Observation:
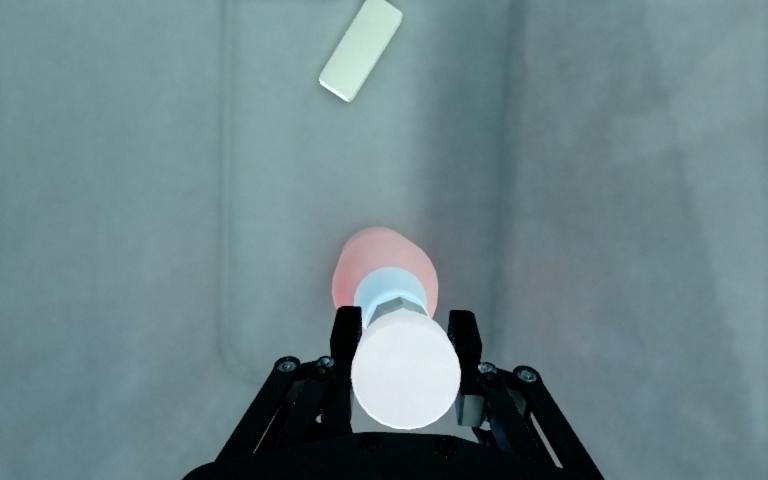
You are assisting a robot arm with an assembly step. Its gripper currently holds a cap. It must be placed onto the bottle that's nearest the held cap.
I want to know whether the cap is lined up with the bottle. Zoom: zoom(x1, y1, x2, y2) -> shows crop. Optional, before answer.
zoom(320, 290, 480, 450)
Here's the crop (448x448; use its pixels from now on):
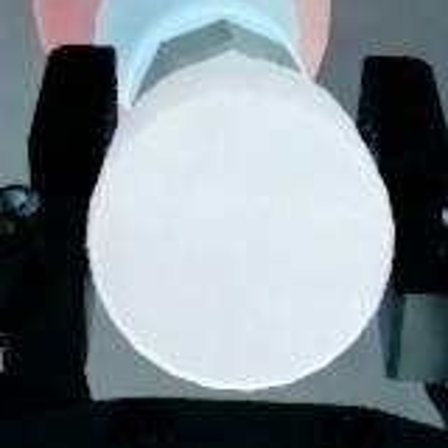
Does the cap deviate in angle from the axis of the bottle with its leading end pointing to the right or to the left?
Right
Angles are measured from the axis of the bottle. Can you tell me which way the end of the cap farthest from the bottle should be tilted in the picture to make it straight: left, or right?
Right
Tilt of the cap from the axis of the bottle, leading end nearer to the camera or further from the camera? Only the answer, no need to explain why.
Further
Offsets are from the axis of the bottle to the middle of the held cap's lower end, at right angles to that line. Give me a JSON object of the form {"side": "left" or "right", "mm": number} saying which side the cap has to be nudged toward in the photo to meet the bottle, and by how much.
{"side": "right", "mm": 1.4}
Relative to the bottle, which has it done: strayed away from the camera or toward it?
toward
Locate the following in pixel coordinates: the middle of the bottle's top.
(229, 133)
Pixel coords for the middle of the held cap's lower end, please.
(237, 193)
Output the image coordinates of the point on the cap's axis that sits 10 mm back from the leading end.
(238, 220)
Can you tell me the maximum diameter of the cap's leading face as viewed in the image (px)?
274
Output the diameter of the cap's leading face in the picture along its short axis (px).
270
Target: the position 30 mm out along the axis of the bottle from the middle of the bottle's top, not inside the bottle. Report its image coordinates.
(258, 218)
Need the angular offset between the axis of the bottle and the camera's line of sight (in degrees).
18
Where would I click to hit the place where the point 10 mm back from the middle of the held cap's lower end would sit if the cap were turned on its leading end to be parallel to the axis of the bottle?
(247, 228)
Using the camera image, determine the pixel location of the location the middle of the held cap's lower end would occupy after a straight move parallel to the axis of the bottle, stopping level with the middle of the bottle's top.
(216, 129)
